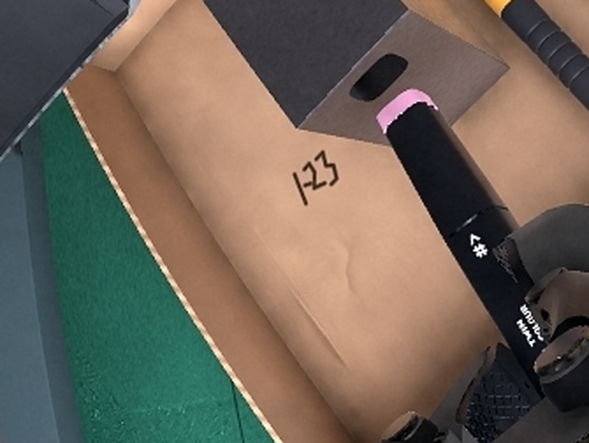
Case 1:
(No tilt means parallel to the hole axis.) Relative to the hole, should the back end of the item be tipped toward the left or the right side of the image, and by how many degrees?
Toward the right side, 7 degrees

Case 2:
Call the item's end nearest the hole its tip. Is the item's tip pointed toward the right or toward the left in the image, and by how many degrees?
Toward the right, 7°

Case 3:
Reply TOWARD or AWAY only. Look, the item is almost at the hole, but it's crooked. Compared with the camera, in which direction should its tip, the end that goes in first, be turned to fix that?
TOWARD

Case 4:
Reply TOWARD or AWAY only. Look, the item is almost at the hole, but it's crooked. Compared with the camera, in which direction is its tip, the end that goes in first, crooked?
AWAY

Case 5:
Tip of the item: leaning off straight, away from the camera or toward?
Away

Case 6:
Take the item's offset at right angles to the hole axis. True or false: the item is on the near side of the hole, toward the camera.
True

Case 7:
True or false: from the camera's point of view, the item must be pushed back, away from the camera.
True

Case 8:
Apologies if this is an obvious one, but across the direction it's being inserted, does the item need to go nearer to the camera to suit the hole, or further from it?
further
